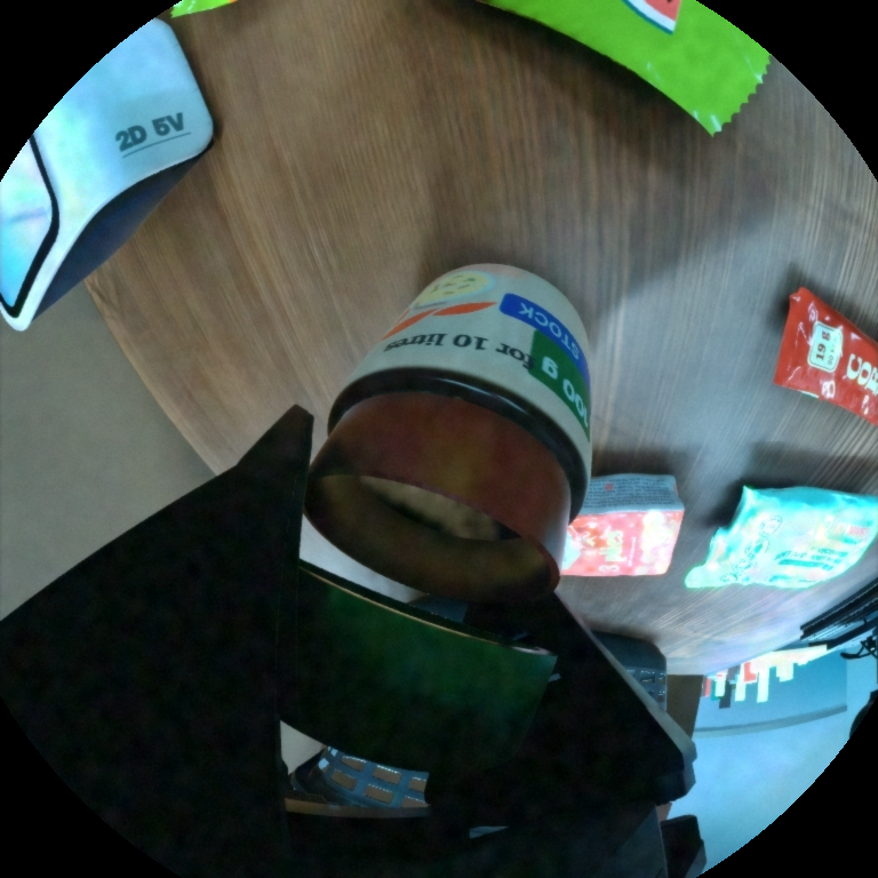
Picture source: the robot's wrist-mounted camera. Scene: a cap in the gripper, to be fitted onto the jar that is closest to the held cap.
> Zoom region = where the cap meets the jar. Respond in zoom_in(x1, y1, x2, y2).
zoom_in(150, 310, 690, 850)
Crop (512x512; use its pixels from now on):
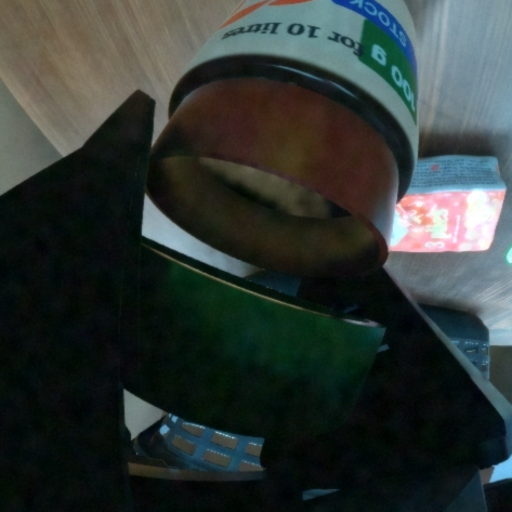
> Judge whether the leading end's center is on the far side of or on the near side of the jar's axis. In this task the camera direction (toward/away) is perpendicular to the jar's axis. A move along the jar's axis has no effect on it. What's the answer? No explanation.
far side
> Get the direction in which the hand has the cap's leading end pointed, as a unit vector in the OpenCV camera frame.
[0.34, -0.83, 0.43]
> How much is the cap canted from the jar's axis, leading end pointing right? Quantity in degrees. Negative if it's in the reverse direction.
0.3
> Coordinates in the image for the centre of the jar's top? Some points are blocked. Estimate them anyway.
(255, 233)
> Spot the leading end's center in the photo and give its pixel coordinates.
(236, 278)
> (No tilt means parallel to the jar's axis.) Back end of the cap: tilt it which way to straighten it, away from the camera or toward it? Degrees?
Toward the camera, 12.7°
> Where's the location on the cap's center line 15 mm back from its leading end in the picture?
(212, 338)
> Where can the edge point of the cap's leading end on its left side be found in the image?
(106, 218)
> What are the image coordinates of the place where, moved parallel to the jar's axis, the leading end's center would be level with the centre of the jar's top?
(253, 236)
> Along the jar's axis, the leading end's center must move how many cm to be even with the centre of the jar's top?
1.10 cm
